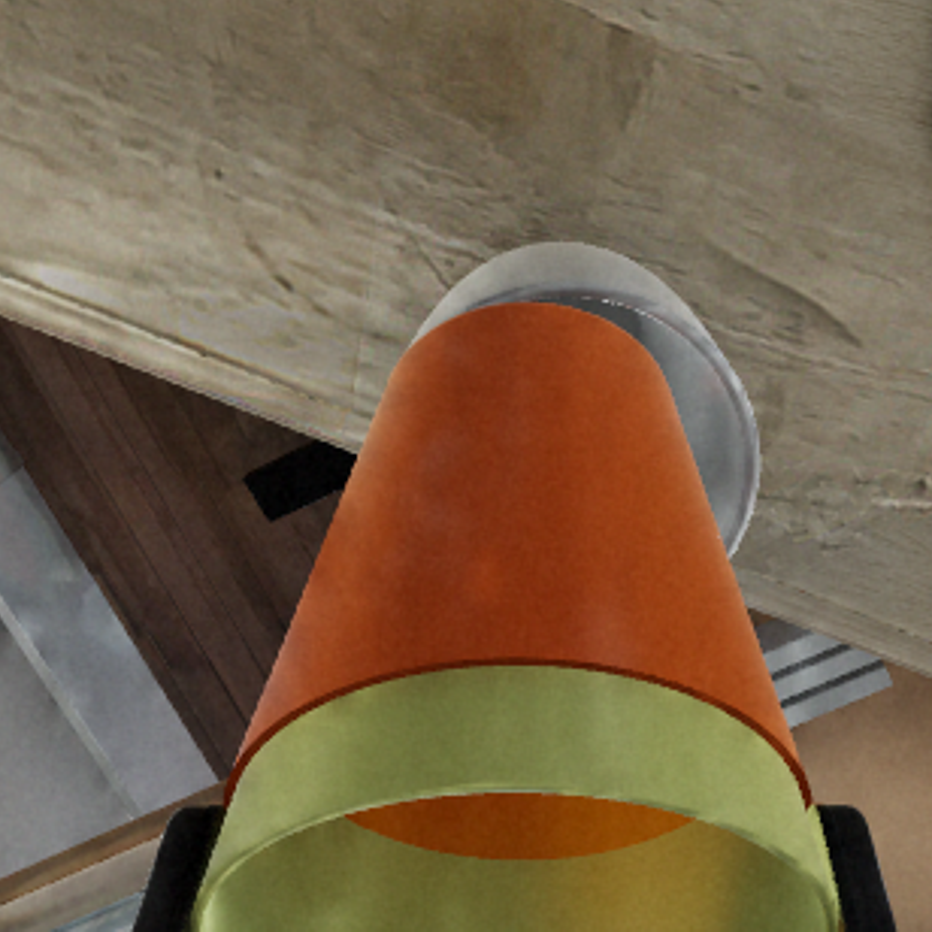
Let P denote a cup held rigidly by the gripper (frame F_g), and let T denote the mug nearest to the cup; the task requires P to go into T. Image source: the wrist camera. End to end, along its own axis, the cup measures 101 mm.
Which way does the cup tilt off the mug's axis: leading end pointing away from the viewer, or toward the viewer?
Toward
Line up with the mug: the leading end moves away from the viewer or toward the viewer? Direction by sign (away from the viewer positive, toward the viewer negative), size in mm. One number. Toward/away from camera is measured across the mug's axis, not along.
23
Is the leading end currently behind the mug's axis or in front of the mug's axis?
In front
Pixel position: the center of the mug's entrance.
(564, 474)
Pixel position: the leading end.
(528, 415)
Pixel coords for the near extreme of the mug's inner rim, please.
(565, 295)
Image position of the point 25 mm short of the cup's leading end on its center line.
(526, 502)
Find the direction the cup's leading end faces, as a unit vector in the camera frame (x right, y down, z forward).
[-0.01, -0.57, 0.82]
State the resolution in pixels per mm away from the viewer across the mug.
3.9
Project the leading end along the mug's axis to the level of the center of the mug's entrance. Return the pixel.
(529, 381)
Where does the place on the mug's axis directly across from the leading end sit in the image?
(566, 517)
